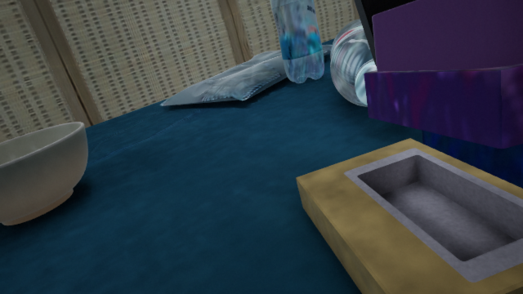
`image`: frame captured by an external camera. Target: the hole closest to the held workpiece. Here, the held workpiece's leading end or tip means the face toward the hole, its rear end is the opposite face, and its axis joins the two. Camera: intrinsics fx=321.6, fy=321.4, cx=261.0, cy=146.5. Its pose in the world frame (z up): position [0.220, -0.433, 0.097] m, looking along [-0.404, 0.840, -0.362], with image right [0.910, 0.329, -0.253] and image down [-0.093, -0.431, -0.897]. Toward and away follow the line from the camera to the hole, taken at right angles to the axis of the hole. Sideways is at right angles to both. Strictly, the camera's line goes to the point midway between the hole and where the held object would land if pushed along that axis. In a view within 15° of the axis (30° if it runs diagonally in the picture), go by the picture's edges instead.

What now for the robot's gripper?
Swing the held workpiece's rear end 8° nearer to the camera, pivoting on its leading end. Shift the held workpiece 8.4 mm to the left. Then guide it straight in.

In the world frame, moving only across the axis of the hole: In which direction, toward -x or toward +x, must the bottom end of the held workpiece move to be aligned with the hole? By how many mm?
-x, 8.3 mm

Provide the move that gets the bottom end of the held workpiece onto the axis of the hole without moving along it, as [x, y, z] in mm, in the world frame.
[-8.3, 1.4, 0.0]

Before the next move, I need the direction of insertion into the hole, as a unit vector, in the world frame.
[0.00, 0.00, -1.00]
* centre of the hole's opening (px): [434, 194]
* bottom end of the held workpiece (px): [457, 118]
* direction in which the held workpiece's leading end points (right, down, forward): [0.19, 0.95, 0.25]
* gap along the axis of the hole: 30.9 mm
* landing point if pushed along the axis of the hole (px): [460, 196]
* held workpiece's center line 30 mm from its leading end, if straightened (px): [454, 26]
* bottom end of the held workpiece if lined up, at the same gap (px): [429, 120]
